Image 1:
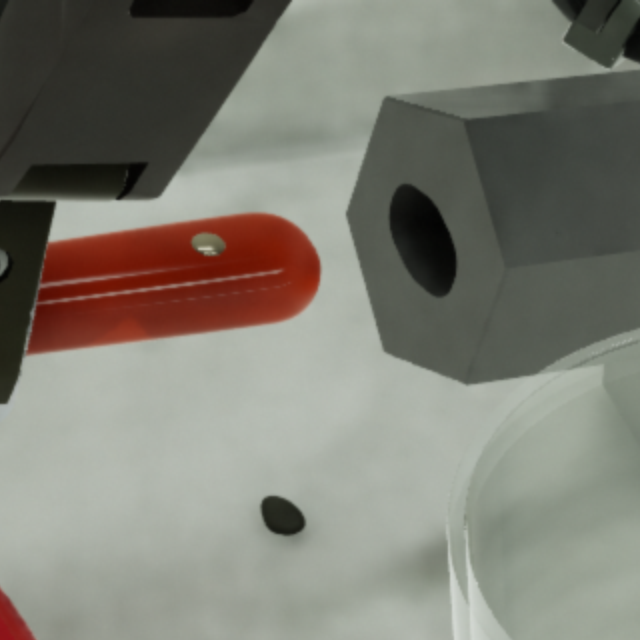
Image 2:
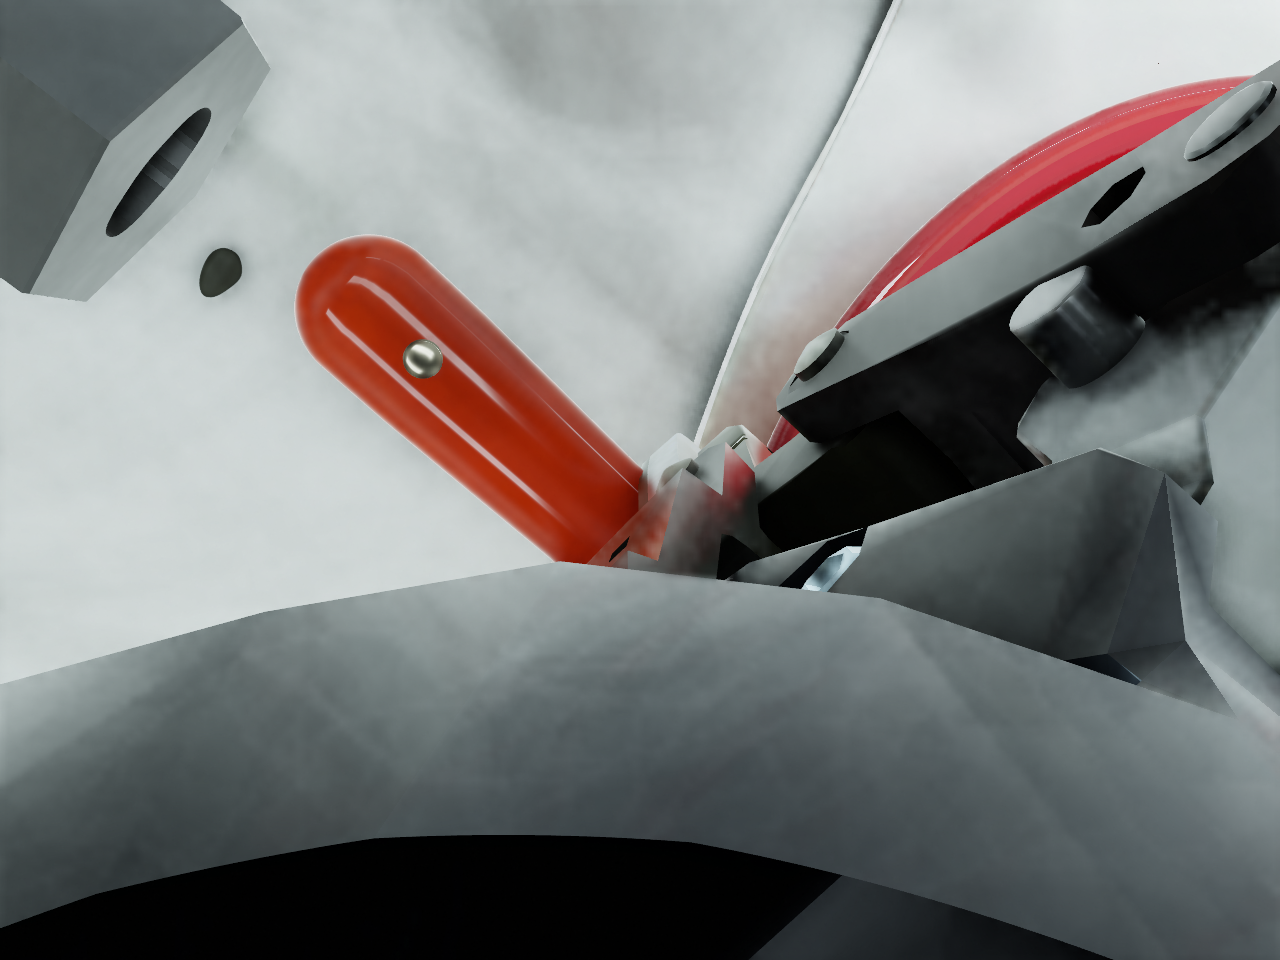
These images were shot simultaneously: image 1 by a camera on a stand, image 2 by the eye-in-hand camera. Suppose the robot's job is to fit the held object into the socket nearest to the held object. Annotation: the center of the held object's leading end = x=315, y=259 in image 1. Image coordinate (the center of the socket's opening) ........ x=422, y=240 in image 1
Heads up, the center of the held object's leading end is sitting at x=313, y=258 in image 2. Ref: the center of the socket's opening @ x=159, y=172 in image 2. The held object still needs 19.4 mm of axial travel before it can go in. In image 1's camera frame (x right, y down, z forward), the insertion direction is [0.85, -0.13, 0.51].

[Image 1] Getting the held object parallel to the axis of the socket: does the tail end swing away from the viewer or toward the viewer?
Toward
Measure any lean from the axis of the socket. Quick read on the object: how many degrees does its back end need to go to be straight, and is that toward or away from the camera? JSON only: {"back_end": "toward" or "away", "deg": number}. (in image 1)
{"back_end": "toward", "deg": 7.0}
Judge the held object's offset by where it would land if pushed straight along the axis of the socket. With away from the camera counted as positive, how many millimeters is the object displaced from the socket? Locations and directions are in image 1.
-3.6 mm
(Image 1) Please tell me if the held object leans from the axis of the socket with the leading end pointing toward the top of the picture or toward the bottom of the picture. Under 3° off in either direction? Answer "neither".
neither
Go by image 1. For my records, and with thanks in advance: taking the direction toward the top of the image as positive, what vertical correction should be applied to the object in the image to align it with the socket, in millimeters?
+0.8 mm
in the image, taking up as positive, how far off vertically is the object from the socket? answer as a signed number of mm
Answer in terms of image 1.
-0.8 mm
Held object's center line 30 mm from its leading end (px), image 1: x=107, y=290
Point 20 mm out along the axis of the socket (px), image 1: x=297, y=256
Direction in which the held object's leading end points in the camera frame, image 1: [0.90, -0.15, 0.40]
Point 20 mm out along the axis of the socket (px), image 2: x=303, y=284
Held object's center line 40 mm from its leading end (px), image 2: x=563, y=483
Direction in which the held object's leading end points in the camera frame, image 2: [-0.70, -0.65, -0.28]
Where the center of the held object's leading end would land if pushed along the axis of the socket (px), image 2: x=172, y=148
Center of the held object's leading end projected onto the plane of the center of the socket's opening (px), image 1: x=436, y=244
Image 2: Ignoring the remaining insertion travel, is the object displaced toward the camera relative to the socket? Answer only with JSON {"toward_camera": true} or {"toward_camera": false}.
{"toward_camera": true}
